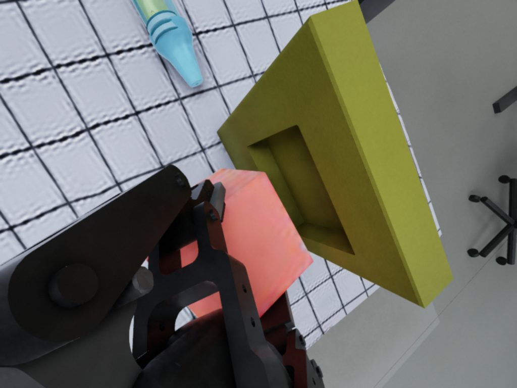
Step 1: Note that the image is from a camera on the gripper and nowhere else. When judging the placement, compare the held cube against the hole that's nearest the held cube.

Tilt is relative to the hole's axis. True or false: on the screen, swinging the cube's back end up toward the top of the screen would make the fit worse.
False
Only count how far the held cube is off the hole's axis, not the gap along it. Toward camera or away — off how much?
29.2 mm away from the camera.
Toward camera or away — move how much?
29.2 mm toward the camera.
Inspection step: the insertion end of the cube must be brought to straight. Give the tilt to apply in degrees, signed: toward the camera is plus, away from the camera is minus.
2.8°
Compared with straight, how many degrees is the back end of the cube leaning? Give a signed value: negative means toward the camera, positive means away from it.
-2.8°
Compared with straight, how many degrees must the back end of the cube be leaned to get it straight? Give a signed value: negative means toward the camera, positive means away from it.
+2.8°
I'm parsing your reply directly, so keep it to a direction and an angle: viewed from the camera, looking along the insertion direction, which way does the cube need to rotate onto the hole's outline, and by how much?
counterclockwise 7.8°
